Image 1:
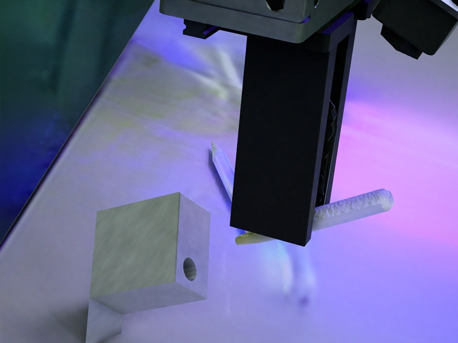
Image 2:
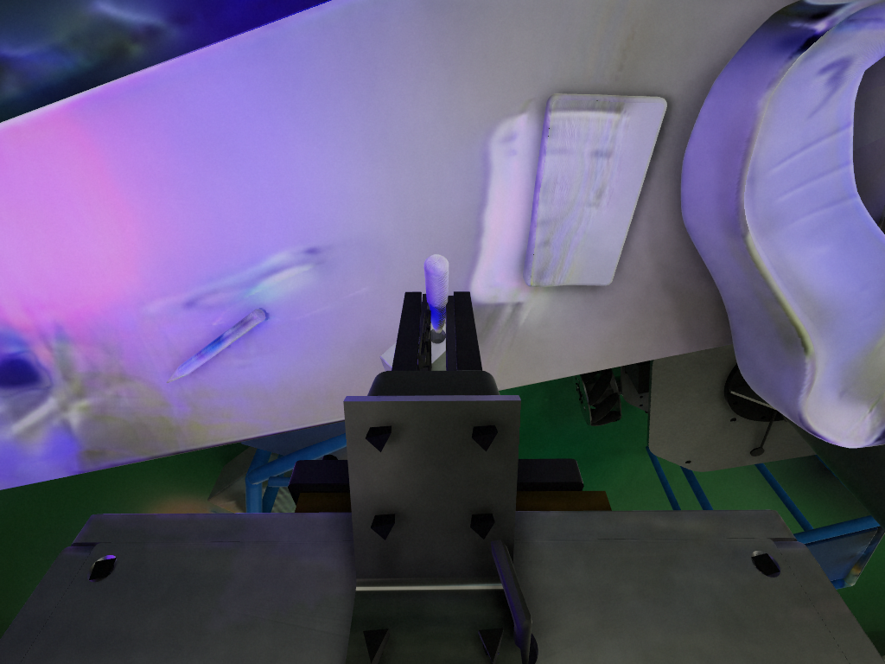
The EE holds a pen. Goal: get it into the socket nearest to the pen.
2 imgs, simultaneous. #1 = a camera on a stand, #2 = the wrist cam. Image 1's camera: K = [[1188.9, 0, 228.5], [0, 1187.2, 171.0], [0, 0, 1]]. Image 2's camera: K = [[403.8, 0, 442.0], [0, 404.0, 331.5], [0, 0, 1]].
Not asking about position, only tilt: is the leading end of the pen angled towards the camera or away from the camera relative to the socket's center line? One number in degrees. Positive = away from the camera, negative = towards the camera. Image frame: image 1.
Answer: 0
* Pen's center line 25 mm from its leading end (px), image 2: (437, 309)
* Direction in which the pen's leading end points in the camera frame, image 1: [-0.83, 0.26, 0.49]
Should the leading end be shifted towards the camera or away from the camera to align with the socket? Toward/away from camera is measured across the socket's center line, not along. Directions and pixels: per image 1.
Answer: Away
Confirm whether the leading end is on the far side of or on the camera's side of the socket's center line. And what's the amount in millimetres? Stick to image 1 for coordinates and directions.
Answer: 2.7 mm to the camera's side
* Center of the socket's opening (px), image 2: (437, 335)
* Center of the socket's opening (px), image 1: (189, 269)
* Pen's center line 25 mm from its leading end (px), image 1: (294, 225)
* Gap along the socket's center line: 24.0 mm
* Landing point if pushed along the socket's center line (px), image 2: (438, 348)
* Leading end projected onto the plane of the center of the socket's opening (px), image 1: (182, 252)
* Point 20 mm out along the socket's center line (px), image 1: (234, 260)
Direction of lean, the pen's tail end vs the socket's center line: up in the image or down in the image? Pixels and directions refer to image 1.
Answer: Up
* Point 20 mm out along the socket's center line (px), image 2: (437, 319)
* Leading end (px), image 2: (438, 330)
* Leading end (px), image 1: (236, 241)
